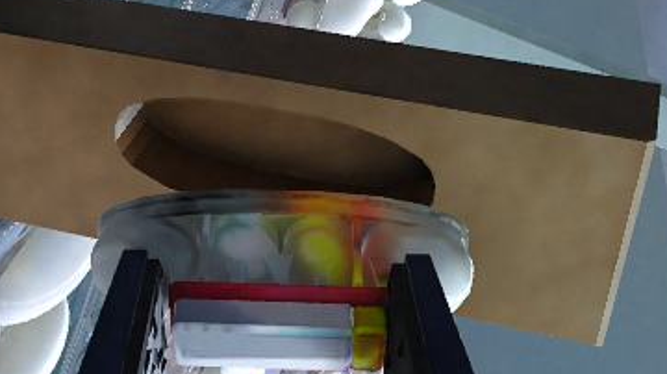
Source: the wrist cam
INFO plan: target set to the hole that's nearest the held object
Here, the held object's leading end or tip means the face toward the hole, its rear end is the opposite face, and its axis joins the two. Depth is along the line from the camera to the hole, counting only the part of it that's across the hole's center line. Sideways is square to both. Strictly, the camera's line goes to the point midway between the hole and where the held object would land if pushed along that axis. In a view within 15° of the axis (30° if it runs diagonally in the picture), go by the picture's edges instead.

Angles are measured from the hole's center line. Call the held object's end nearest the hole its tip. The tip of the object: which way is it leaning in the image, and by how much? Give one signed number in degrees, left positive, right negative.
17.4°
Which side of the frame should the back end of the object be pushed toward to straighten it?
Left
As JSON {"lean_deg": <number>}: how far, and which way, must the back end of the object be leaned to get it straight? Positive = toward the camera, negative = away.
{"lean_deg": 3.6}
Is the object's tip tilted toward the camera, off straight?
Yes.
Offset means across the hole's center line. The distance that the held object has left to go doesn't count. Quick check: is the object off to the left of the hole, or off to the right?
It's off to the right.
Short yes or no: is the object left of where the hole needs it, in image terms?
No
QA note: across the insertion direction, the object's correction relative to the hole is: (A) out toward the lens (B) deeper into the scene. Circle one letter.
B
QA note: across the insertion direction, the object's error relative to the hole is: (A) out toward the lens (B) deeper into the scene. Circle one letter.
A
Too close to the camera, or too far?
Too close.
